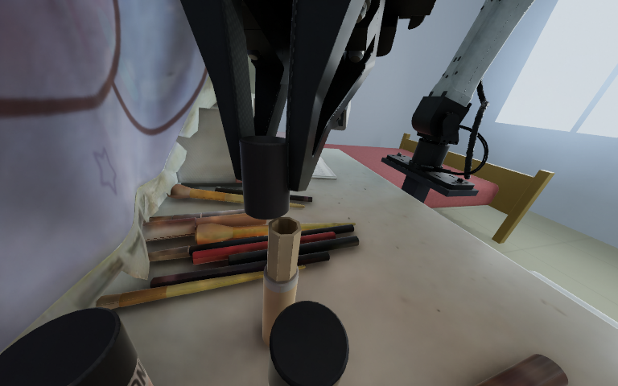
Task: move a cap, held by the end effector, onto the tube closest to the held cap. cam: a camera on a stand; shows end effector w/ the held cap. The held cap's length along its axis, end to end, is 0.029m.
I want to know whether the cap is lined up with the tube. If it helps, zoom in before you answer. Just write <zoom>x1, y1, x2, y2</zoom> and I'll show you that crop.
<zoom>180, 100, 340, 260</zoom>
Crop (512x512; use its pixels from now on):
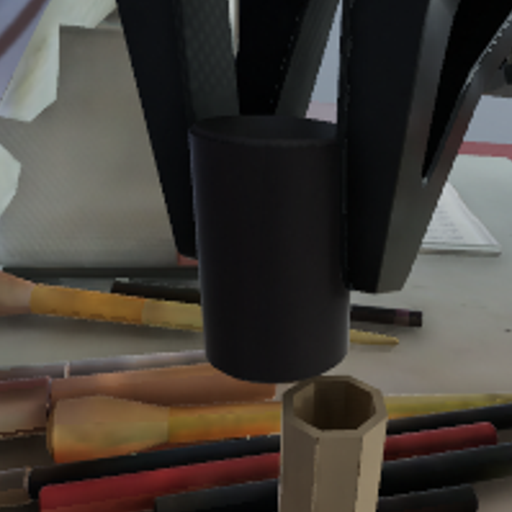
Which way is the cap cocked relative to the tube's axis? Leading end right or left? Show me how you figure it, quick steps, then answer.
Leading end at (278, 349)
20 mm back along its center line: (276, 203)
If it were straight, that would be at (282, 206)
The difference has a component of 7.0 px left
At about 8.59 px/mm, that's 7.0 / 8.59 = 0.8 mm
Its tail end leans asin(0.8 / 20) = 2° that way, so its leading end points right
=> right
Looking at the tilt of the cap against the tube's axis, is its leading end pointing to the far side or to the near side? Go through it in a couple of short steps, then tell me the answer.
If it were straight, the cap would be seen about 58° from end-on
It's seen about 61° from end-on
Its tail end leans 61 - 58 = 3° to the far side, so its leading end points to the near side
=> near side
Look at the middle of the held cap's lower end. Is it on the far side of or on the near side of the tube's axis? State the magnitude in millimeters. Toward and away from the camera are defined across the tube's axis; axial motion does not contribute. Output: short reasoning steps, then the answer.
Leading end at (278, 349), tube at (335, 404)
Gap along the axis ≈ 4.8 mm
Pushed straight on, it lands at (277, 379)
Its miss has a component of 22.9 px to the far side
Scale that way ≈ 4.4 px/mm
Offset = 22.9 / 4.4 = 5.2 mm
=> far side, 5.2 mm
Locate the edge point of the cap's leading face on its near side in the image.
(272, 387)
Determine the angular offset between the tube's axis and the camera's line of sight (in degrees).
53°
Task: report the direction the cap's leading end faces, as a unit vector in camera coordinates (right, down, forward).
[-0.07, 0.91, 0.40]
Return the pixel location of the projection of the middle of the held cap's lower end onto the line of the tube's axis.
(337, 373)
